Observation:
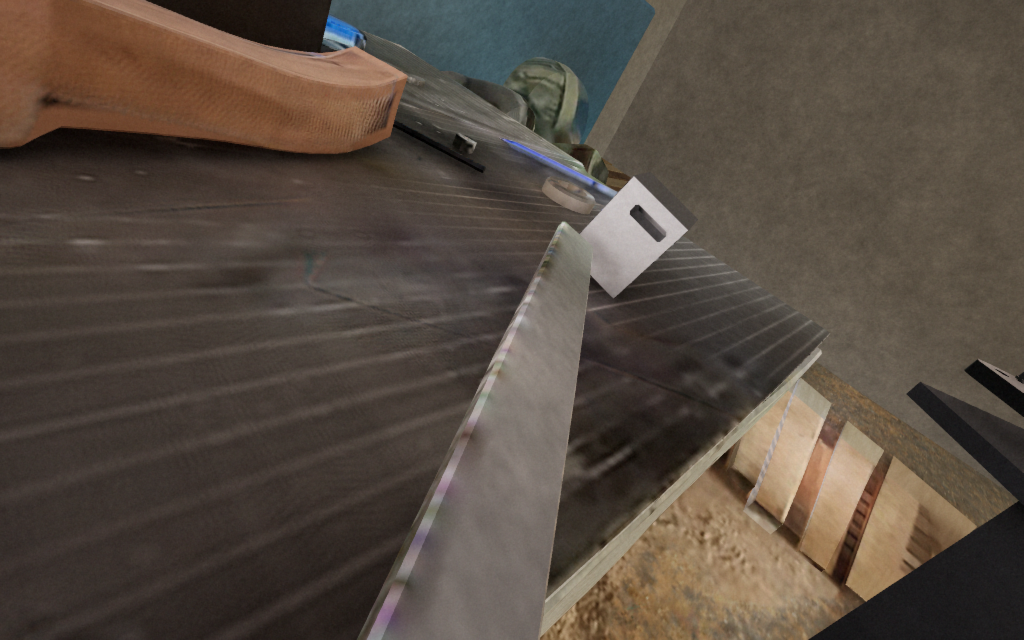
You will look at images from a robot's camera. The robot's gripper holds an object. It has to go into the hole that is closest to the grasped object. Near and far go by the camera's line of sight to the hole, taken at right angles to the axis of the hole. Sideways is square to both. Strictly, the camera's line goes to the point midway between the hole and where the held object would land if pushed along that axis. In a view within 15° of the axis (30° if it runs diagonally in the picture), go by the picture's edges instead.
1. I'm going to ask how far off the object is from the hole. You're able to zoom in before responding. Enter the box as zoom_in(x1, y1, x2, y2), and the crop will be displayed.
zoom_in(450, 90, 720, 360)
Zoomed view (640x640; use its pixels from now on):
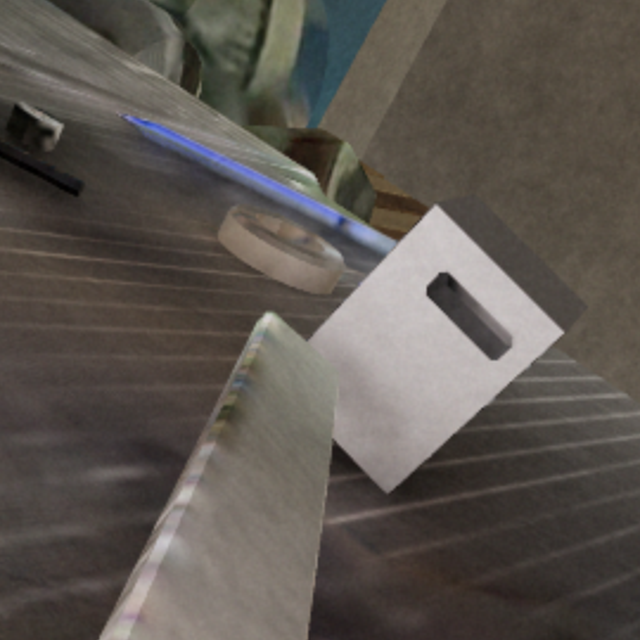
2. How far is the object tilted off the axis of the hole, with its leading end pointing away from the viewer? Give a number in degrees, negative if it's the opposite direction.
10.1
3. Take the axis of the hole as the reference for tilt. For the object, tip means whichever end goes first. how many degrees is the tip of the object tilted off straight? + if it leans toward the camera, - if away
-10.1°
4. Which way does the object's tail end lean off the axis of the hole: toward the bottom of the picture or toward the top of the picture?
Down
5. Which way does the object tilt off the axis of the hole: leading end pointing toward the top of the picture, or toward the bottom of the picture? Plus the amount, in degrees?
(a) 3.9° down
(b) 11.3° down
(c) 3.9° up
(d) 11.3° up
d
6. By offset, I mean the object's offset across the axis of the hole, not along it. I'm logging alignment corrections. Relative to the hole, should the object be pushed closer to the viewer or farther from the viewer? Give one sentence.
It should be pushed closer to the viewer.
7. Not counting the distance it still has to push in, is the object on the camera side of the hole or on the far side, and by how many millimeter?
On the far side, 27.9 mm.
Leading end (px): (299, 349)
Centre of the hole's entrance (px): (469, 316)
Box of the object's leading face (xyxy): [260, 312, 339, 387]
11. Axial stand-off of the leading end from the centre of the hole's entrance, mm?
Hard to tell when looking along the axis: roughly 20 to 47 mm. A side view would settle it.
